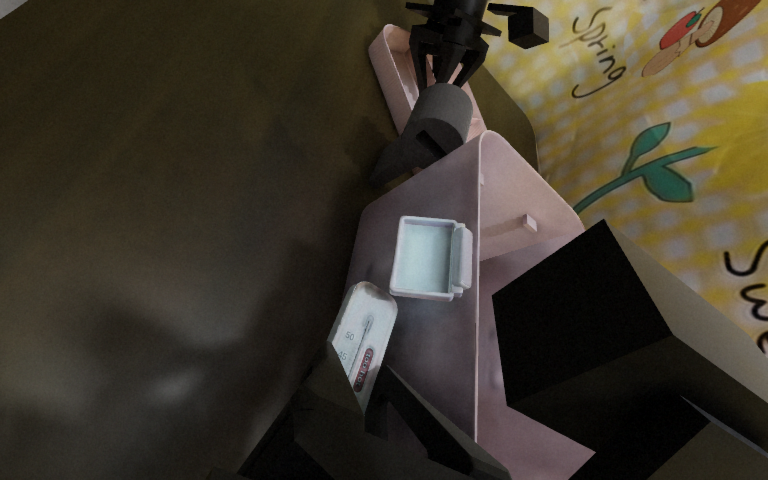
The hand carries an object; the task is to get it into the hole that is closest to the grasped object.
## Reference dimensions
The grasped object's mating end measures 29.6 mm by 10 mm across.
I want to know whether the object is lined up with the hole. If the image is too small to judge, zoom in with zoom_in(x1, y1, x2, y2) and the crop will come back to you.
zoom_in(230, 60, 580, 410)
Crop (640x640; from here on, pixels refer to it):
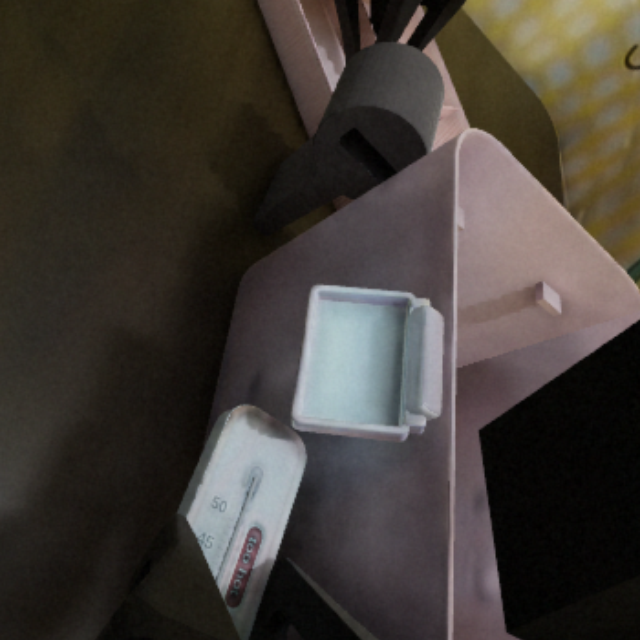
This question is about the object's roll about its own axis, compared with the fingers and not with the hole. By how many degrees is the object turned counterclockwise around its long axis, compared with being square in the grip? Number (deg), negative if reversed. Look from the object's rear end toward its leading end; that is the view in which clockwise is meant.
-5.8
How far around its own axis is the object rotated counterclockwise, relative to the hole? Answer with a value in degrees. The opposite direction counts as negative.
4.9
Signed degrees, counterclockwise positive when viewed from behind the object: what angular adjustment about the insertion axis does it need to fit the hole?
-4.9
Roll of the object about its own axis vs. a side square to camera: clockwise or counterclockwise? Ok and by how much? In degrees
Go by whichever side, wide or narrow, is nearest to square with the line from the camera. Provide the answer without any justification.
clockwise, 26.4 deg
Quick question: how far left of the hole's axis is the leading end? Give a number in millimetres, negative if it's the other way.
3.3
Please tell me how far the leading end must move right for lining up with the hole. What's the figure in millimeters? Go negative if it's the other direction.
3.3
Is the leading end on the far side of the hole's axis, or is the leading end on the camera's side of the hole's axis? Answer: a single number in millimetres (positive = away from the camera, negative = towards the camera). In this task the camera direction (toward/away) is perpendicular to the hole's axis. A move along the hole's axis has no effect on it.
-5.0
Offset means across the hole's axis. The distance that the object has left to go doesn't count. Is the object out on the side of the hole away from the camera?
No
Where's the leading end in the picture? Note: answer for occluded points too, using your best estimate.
x=268, y=421
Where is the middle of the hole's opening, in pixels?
x=368, y=158
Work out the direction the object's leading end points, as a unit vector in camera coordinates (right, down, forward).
[0.31, -0.78, 0.54]
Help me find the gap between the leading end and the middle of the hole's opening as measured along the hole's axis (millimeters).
141.6 mm
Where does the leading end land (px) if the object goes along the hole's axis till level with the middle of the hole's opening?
x=364, y=146
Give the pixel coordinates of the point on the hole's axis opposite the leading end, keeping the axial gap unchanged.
x=276, y=432
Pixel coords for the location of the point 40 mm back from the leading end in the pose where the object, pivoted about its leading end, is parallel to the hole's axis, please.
x=224, y=547
